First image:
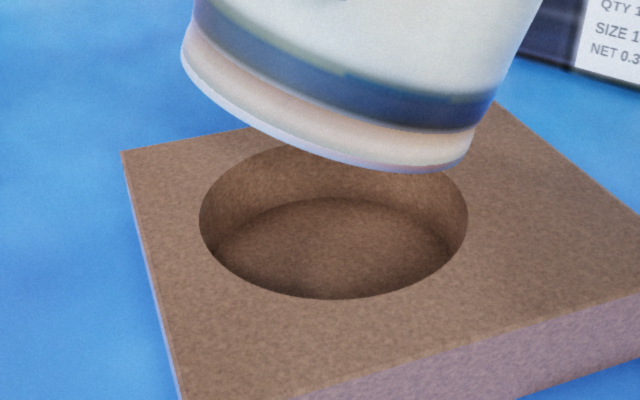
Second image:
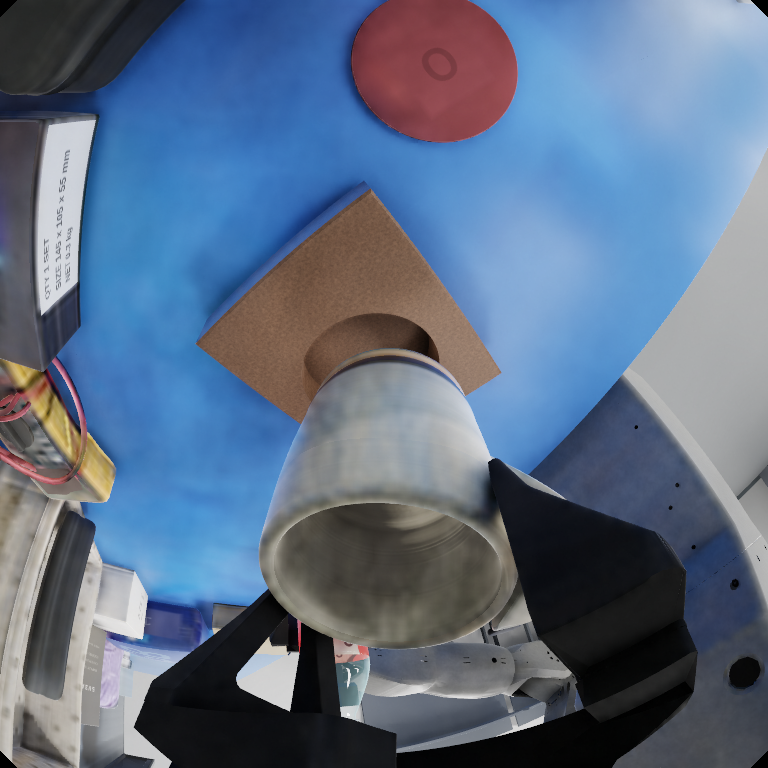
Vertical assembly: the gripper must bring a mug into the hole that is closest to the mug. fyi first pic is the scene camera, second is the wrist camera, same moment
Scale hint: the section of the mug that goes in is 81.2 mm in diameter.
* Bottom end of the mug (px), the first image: (327, 92)
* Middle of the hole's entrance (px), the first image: (333, 206)
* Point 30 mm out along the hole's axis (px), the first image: (333, 121)
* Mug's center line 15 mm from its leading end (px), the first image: (346, 41)
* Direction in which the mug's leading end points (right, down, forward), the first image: [-0.32, 0.82, 0.47]
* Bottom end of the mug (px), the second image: (390, 423)
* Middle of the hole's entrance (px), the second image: (371, 374)
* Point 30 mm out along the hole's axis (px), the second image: (379, 409)
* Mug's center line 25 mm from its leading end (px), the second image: (389, 450)
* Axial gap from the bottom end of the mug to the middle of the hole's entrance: 41 mm
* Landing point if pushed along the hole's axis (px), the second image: (378, 374)
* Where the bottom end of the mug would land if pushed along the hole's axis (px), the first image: (328, 214)

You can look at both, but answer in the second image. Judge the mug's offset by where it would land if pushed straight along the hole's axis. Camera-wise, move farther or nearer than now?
Nearer

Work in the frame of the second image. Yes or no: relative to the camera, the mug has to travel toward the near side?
Yes

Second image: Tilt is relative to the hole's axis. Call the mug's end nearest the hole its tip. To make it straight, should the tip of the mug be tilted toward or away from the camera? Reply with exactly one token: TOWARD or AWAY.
TOWARD

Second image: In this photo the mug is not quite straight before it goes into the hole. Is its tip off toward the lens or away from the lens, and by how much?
Away from the lens, 19°

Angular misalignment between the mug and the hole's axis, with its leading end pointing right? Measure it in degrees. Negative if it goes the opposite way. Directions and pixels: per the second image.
8

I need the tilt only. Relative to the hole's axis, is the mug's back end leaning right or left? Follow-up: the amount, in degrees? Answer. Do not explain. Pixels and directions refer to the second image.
8° left
